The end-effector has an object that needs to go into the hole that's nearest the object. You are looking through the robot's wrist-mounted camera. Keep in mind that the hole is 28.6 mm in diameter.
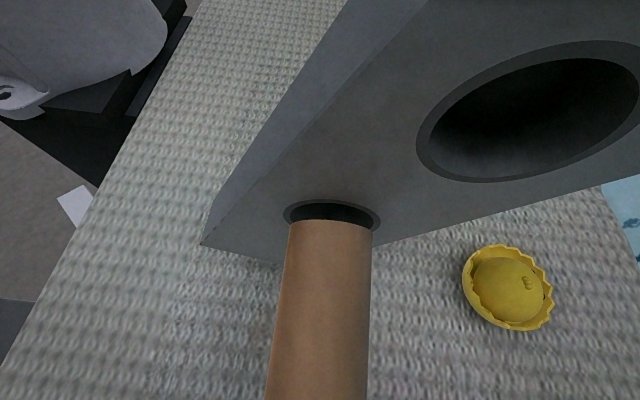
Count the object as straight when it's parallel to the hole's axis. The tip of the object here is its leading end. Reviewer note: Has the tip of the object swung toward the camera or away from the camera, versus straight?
The tip has swung 6° toward the camera.
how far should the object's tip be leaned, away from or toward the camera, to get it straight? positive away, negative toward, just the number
+6°
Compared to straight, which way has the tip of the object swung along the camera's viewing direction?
Toward the camera
